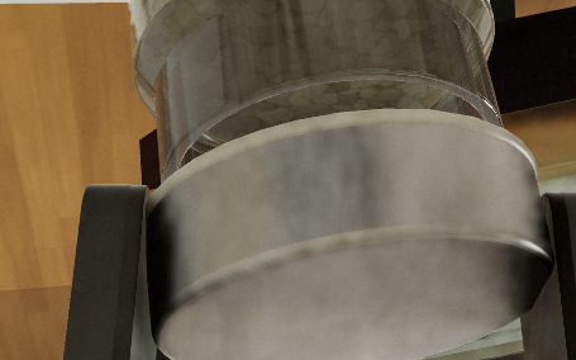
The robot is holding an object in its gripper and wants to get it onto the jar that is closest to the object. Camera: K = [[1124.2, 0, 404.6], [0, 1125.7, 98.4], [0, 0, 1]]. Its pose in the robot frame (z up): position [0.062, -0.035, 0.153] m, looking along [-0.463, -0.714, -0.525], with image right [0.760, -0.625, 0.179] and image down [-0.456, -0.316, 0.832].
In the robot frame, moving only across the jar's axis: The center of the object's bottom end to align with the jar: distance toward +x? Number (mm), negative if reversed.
+3.2

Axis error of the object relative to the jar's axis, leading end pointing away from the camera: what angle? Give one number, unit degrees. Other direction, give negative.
-3

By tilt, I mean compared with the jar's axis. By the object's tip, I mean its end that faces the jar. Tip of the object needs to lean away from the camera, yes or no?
Yes

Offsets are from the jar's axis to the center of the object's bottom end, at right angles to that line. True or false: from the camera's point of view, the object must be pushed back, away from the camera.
False

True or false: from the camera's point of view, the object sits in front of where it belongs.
False

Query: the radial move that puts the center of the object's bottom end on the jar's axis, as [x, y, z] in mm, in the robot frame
[3.2, 4.0, 0.0]

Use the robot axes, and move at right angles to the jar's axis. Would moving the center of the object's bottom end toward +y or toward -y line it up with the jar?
+y

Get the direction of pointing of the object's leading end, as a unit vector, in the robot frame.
[0.04, 0.04, -1.00]

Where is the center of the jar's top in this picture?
(336, 170)

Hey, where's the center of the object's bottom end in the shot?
(341, 203)

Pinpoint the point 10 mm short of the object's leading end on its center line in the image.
(354, 285)

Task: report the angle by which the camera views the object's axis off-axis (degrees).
66°

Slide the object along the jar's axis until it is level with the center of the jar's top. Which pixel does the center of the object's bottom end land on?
(339, 191)

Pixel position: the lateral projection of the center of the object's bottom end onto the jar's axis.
(338, 182)
